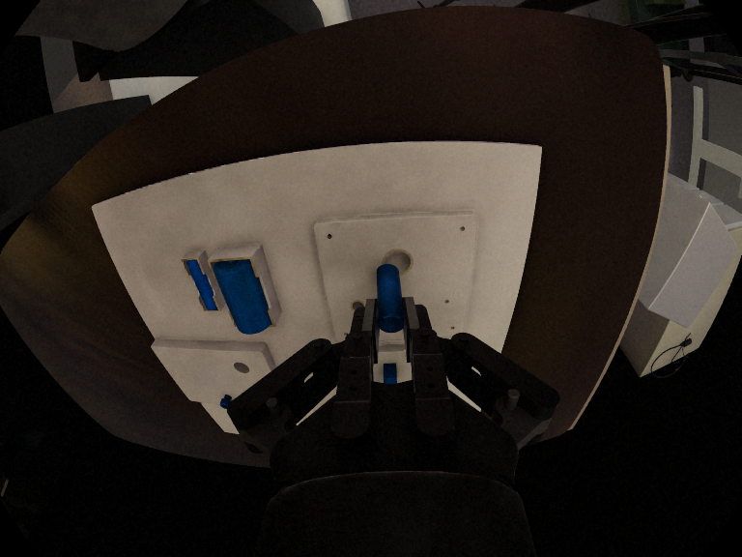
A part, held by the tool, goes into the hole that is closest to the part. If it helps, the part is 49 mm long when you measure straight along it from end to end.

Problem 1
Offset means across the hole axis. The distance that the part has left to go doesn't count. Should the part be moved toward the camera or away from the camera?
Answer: toward the camera
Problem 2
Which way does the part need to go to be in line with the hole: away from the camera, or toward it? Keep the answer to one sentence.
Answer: It needs to go toward the camera.
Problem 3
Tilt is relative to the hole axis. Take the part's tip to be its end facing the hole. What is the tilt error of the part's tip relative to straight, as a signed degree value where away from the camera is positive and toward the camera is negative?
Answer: -7°
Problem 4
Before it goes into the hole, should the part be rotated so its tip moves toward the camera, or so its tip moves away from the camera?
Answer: It should be rotated so its tip moves away from the camera.
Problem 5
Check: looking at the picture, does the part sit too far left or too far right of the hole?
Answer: Too far left
